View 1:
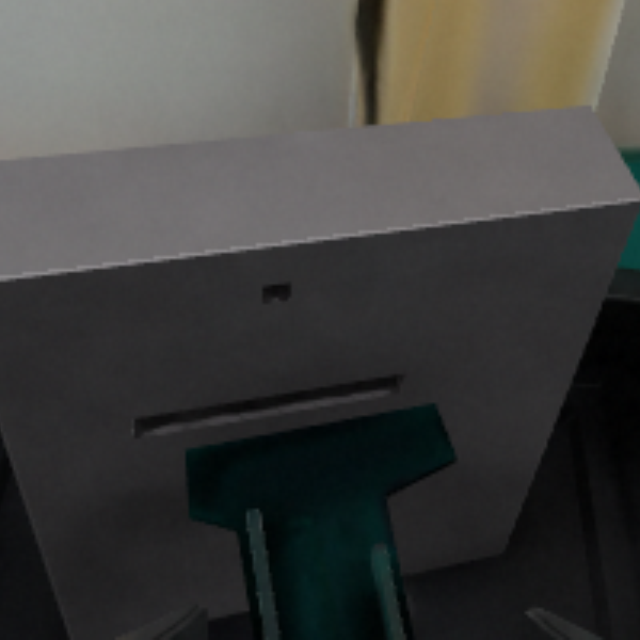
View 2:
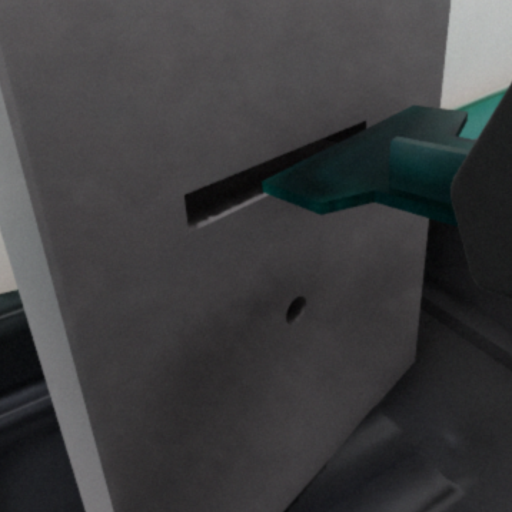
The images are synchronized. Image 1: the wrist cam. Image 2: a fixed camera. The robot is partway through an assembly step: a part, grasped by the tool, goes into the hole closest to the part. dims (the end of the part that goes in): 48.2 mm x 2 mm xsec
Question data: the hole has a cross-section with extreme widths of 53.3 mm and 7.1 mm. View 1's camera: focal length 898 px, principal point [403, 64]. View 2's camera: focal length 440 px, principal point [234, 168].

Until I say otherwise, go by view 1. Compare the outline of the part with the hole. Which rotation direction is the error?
Counterclockwise
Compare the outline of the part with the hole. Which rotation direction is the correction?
Clockwise
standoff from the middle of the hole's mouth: 8.5 mm
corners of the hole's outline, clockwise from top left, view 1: [131, 419], [405, 373], [402, 392], [134, 438]
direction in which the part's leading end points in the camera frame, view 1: [-0.25, -0.64, 0.73]
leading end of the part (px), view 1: [313, 424]
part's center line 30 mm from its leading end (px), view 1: [345, 595]
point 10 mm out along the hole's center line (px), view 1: [280, 453]
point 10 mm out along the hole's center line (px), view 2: [333, 179]
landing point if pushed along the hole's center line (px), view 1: [305, 384]
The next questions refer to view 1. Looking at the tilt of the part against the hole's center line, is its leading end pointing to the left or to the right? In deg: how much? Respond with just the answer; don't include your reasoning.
0°
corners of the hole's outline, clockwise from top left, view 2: [184, 195], [366, 120], [365, 148], [188, 233]
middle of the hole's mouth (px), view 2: [292, 167]
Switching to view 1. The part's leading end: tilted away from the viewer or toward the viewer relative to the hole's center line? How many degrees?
toward, 1°
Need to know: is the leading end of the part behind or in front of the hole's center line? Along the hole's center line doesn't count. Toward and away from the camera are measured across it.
in front
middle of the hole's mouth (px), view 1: [273, 405]
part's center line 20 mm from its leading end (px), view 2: [453, 165]
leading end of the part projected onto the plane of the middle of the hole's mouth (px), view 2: [311, 133]
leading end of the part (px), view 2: [346, 141]
